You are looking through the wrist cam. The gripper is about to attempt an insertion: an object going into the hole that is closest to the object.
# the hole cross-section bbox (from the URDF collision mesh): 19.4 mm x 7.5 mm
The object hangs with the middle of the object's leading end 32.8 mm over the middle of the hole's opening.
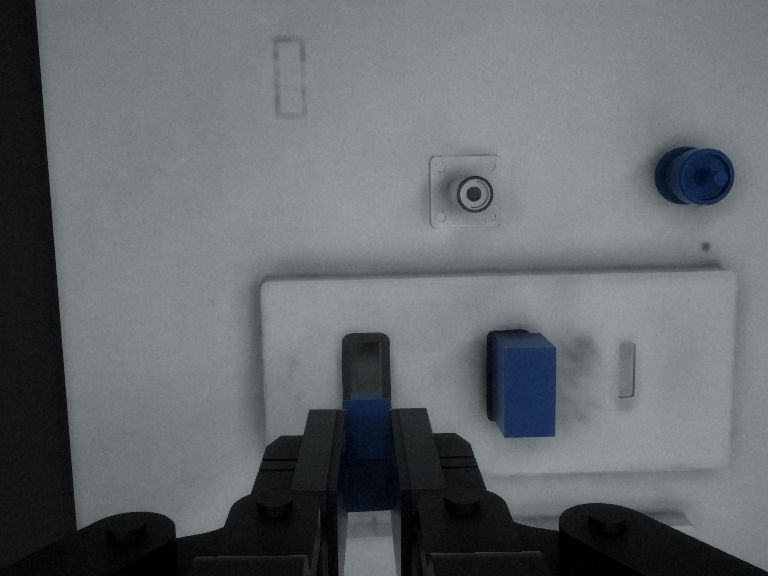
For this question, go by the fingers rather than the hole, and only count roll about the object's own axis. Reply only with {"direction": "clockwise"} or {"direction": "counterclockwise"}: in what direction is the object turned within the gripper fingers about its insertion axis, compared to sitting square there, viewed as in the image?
{"direction": "counterclockwise"}

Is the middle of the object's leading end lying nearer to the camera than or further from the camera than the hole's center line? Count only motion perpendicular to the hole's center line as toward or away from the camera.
Further

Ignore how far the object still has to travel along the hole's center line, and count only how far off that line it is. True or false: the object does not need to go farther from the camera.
True
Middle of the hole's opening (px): [366, 380]
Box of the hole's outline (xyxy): [350, 341, 382, 419]
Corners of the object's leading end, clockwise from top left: [350, 392], [381, 390], [385, 474], [355, 475]
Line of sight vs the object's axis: 19.4 degrees
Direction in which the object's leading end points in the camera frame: [-0.02, -0.17, 0.99]
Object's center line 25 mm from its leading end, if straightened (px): [371, 479]
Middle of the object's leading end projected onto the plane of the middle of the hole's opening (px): [365, 390]
